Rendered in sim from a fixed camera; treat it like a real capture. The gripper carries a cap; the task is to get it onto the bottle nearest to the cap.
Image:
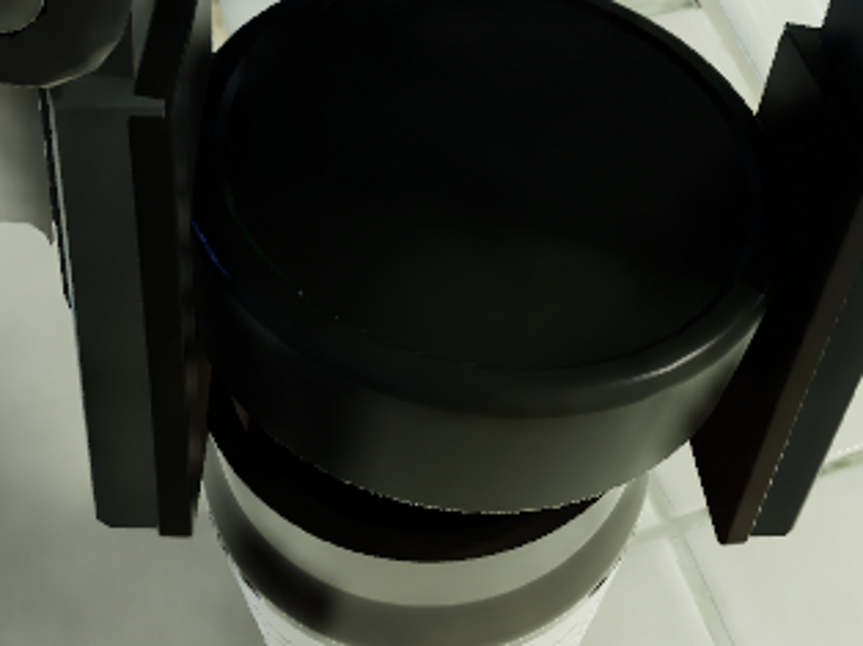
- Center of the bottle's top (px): (435, 335)
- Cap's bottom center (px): (475, 270)
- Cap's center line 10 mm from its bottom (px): (492, 185)
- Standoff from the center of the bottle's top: 7 mm
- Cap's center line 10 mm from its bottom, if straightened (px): (481, 200)
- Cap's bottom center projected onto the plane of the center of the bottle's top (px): (472, 310)

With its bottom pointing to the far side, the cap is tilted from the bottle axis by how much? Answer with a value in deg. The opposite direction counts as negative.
-9

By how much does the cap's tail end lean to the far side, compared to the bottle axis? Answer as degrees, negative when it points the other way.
9

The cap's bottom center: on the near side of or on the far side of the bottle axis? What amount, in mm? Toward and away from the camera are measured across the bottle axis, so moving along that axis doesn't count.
Far side, 3 mm

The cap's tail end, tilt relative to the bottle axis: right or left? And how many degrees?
Right, 4°

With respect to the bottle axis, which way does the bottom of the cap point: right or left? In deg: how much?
Left, 4°

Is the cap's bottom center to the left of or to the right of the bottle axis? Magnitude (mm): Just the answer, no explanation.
Right, 3 mm

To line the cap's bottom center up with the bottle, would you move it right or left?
Left
